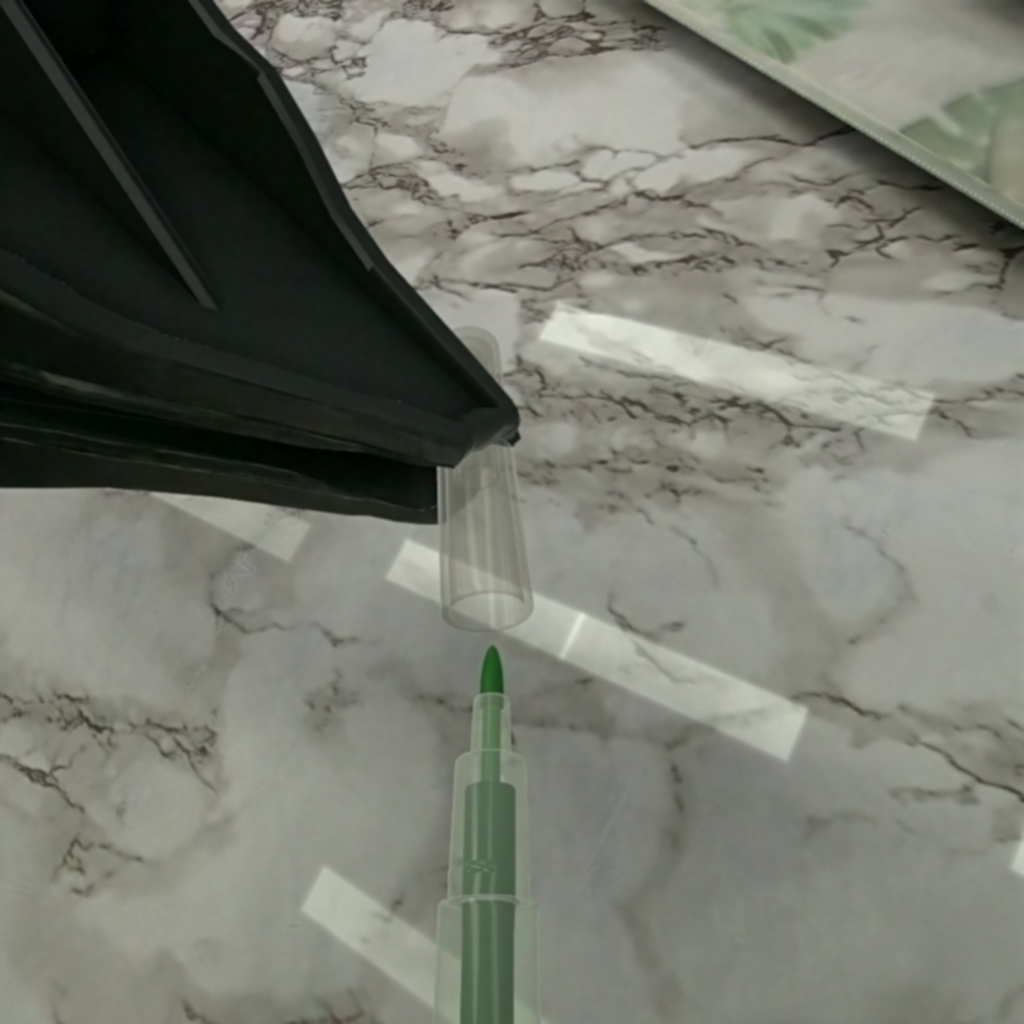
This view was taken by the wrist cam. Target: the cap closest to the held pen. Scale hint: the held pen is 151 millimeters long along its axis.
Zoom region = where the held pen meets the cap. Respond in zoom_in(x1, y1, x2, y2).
zoom_in(330, 530, 710, 910)
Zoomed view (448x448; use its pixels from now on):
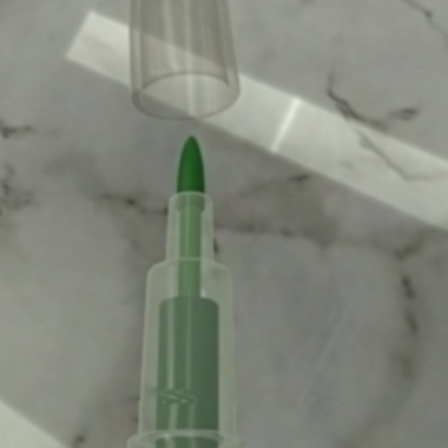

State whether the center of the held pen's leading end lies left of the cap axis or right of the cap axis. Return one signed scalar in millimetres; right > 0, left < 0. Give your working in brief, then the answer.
Leading end at (191, 135), cap at (185, 96)
Gap along the axis ≈ 3.0 mm
Pushed straight in, it lands at (189, 107)
Its miss has a component of 2.7 px right
Scale that way ≈ 10.43 px/mm
Offset = 2.7 / 10.43 = 0.3 mm
Final answer: 0.3

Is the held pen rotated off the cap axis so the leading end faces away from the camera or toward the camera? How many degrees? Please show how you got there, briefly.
Leading end at (191, 135)
20 mm back along its center line: (188, 352)
If it were straight, that would be at (209, 350)
The difference has a component of 1.0 px away from the camera
At about 3.14 px/mm, that's 1.0 / 3.14 = 0.3 mm
Its rear end leans asin(0.3 / 20) = 1° that way, so its leading end points toward the camera
Final answer: 1 degree toward

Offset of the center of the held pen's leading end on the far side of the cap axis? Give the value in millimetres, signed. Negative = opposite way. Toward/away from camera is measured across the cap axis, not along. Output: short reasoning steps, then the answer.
Leading end at (191, 135), cap at (185, 96)
Gap along the axis ≈ 3.0 mm
Pushed straight in, it lands at (189, 107)
Its miss has a component of 10.9 px away from the camera
Scale that way ≈ 4.81 px/mm
Offset = 10.9 / 4.81 = 2.3 mm
Final answer: 2.3

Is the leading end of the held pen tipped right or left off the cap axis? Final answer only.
right

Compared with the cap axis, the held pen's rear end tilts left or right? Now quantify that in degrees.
5 degrees left
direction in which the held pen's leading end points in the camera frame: [0.00, -0.84, 0.54]
